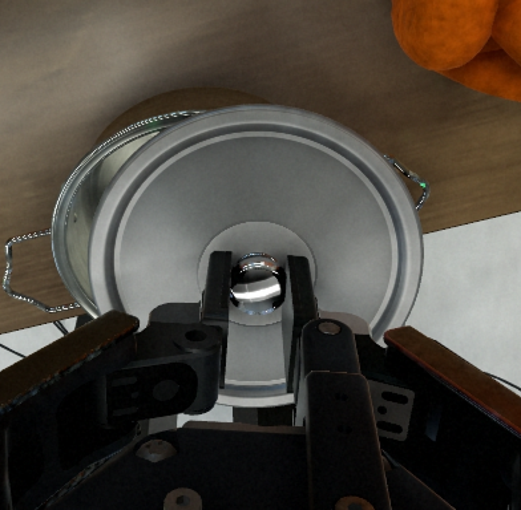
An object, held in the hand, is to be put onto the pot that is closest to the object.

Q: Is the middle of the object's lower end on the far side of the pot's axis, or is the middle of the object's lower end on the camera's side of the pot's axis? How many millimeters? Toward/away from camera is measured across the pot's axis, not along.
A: 9.1 mm to the camera's side
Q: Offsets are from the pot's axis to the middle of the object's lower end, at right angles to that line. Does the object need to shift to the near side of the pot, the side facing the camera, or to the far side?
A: far
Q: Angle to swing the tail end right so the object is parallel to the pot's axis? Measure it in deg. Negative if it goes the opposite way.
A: 0
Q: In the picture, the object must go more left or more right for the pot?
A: More left
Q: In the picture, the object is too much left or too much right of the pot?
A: Too much right
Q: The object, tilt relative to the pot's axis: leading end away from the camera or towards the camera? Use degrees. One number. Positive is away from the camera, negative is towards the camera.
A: 13
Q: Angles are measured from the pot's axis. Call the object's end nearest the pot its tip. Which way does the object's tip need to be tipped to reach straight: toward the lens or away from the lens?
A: Toward the lens, by 13°.
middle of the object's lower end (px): (258, 260)
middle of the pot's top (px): (207, 252)
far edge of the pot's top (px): (213, 360)
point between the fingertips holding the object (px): (256, 286)
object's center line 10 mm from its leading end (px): (260, 275)
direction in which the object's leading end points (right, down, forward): [-0.03, -0.42, 0.91]
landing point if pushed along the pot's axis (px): (256, 228)
